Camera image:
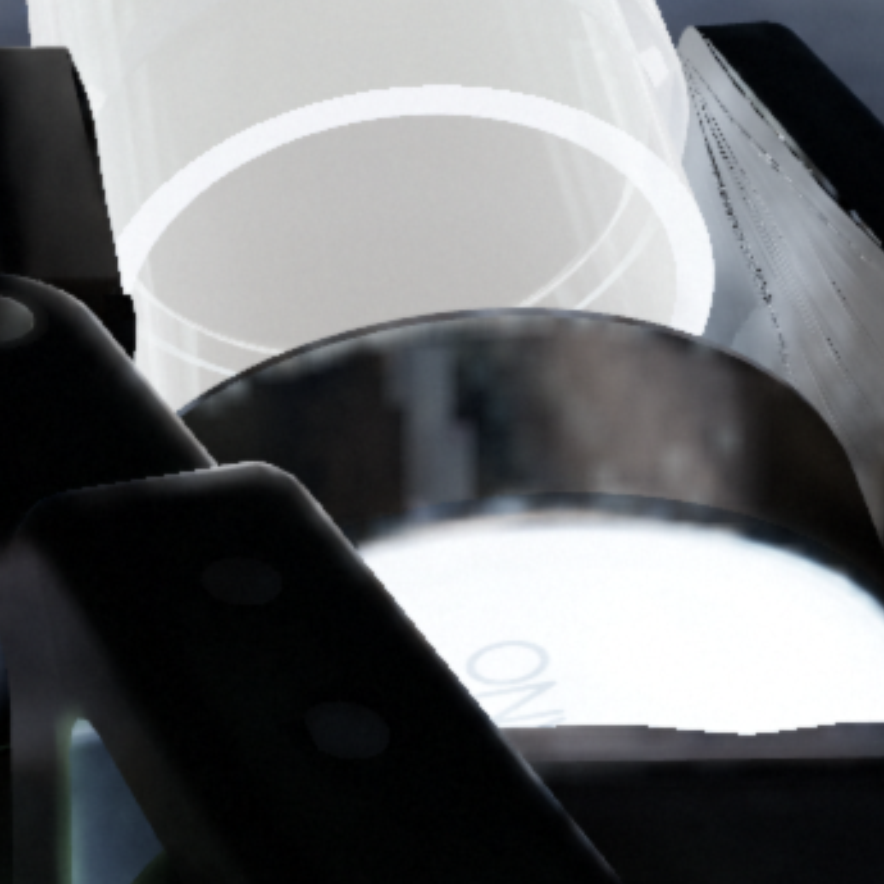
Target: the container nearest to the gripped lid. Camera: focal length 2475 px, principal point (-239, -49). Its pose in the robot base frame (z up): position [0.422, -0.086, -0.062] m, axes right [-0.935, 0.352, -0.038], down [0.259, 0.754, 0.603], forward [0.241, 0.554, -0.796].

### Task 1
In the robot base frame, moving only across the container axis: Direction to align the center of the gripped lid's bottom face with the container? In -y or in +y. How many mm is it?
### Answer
-y, 2.6 mm
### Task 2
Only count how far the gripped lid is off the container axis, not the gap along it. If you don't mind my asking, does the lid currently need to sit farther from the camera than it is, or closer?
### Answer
closer
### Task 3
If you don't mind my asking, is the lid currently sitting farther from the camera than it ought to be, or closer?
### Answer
farther
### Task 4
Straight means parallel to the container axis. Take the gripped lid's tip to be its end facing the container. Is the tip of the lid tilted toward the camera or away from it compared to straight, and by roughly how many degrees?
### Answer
Toward the camera, 4°
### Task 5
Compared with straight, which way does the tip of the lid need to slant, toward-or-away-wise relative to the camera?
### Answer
Away from the camera
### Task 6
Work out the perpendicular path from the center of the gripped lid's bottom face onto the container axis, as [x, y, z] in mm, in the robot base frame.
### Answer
[0.1, -2.6, 0.0]
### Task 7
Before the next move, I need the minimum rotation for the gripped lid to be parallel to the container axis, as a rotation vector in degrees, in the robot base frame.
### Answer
[4, -1, 0]
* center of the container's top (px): (398, 318)
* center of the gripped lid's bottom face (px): (457, 553)
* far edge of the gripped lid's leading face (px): (503, 753)
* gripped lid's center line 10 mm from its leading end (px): (491, 706)
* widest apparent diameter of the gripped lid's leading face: 779 px
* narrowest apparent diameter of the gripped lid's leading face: 449 px
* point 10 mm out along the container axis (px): (426, 439)
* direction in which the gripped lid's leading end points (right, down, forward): [0.02, -0.65, 0.76]
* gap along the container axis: 16.5 mm
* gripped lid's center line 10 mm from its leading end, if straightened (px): (491, 699)
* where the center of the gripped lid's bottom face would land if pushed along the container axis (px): (408, 345)
